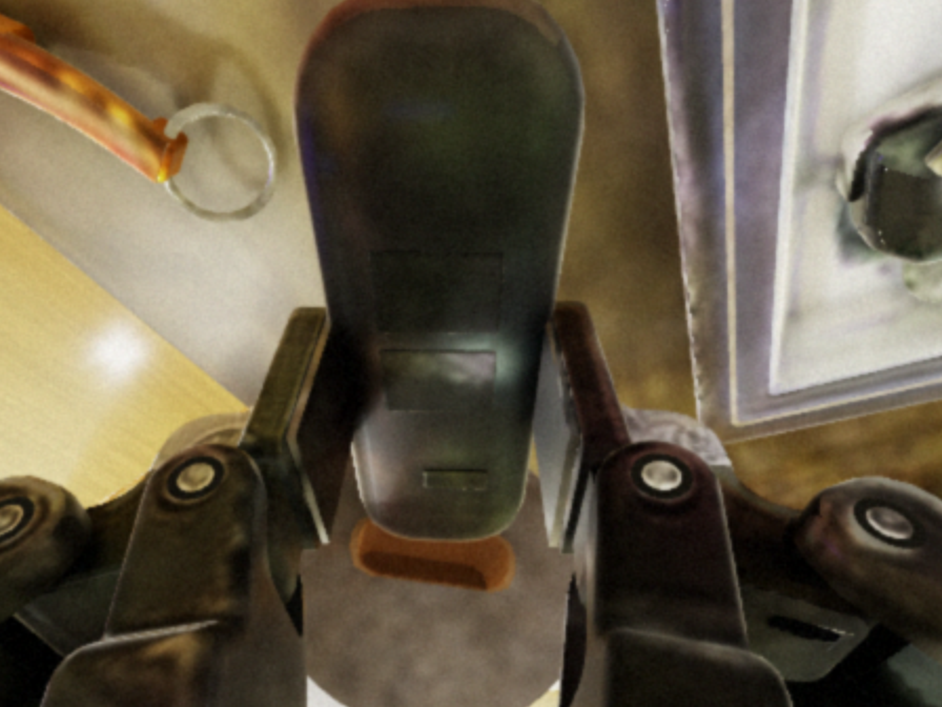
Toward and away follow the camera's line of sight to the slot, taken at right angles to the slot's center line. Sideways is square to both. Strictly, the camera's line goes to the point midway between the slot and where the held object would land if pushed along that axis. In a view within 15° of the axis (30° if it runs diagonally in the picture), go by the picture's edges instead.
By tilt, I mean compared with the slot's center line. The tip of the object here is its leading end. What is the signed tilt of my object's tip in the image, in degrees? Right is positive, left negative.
15.8°

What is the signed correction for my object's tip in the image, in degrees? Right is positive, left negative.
-15.8°

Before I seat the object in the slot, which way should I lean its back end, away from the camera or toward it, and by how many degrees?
Toward the camera, by 4.6 degrees.

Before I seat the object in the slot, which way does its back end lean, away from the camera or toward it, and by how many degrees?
Away from the camera, by 4.6 degrees.

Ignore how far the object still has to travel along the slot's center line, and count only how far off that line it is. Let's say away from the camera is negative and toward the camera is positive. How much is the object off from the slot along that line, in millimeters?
-2.3 mm
